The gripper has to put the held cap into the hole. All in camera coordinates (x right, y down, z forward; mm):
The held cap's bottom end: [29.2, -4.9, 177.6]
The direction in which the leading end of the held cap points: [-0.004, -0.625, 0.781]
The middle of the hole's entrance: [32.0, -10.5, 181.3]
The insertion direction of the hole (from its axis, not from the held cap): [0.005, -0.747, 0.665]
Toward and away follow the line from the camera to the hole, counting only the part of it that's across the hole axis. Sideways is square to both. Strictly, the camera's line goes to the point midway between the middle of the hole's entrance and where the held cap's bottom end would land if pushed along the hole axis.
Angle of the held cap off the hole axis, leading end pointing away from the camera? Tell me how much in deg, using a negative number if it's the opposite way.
+9
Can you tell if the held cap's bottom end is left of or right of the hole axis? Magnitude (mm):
3 mm left
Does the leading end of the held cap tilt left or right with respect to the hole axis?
Left
